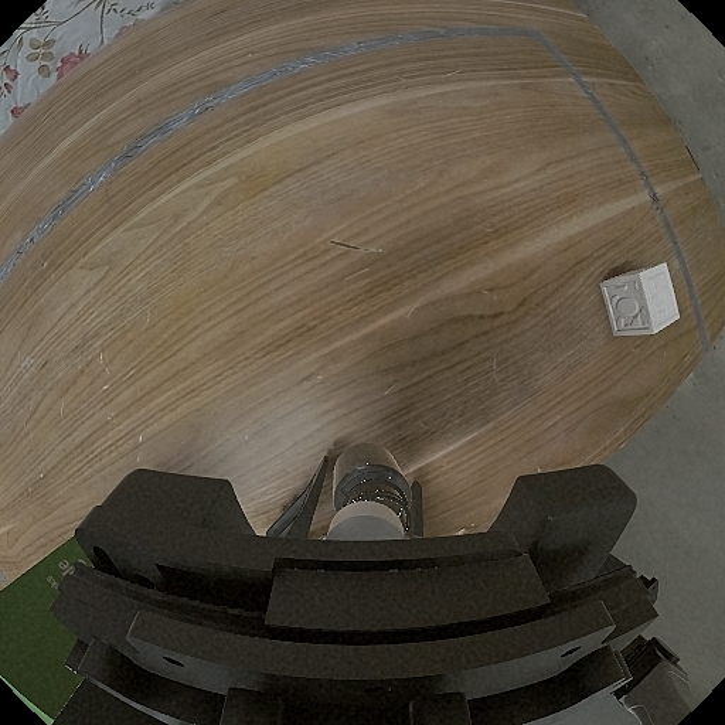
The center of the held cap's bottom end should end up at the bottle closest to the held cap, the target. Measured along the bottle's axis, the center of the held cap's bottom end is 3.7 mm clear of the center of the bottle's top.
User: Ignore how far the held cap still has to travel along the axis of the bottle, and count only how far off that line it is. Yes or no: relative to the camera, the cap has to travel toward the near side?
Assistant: Yes
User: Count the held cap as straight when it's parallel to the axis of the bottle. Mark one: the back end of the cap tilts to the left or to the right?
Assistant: left
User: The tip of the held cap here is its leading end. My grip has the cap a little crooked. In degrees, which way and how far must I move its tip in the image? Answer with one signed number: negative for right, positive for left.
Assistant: 5°
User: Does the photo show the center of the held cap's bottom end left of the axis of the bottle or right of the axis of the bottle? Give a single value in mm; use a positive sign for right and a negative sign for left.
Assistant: -7
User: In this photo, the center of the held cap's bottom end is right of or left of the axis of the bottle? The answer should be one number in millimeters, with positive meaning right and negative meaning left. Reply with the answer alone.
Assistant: -7
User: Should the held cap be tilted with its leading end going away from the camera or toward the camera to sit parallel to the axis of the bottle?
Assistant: Toward
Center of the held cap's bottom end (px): [366, 534]
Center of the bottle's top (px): [379, 524]
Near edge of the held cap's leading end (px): [359, 501]
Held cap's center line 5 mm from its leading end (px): [365, 538]
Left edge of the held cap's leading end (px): [329, 539]
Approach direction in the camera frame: [-0.08, -0.03, 1.00]
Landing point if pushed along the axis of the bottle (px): [365, 531]
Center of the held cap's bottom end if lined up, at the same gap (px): [380, 528]
